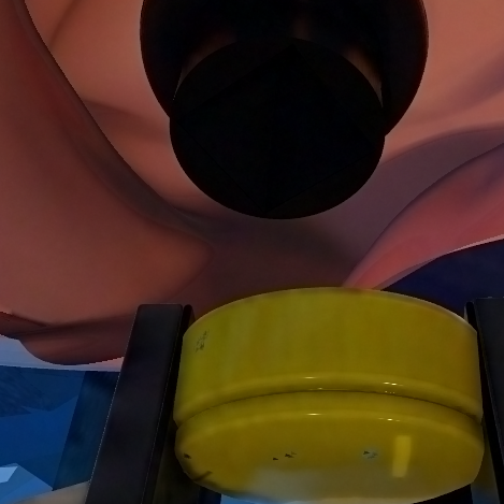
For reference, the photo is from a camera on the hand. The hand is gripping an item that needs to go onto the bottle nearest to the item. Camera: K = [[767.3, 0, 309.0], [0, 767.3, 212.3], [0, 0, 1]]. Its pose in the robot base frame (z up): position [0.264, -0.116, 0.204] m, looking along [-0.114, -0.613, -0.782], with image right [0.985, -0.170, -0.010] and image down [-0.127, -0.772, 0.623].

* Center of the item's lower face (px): [330, 358]
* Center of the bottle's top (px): [277, 135]
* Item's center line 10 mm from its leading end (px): [330, 432]
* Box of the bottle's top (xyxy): [168, 36, 385, 219]
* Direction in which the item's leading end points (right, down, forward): [0.01, -0.83, 0.56]
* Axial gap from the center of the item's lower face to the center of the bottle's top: 26.7 mm
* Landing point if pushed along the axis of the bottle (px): [328, 230]

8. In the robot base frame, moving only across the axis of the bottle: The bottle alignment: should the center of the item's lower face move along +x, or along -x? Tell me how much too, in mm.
4.6 mm -x

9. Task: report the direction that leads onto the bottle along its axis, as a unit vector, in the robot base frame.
[0.00, 0.00, -1.00]

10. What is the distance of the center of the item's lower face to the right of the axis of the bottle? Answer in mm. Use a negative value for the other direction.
+8.2

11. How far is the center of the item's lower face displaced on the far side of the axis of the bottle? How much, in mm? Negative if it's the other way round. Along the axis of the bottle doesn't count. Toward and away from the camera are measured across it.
+17.9

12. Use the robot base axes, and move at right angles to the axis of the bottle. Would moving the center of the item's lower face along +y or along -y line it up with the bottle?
+y

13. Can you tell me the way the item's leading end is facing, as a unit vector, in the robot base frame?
[0.05, 0.30, -0.95]

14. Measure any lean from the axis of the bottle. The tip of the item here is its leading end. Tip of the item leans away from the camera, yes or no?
No
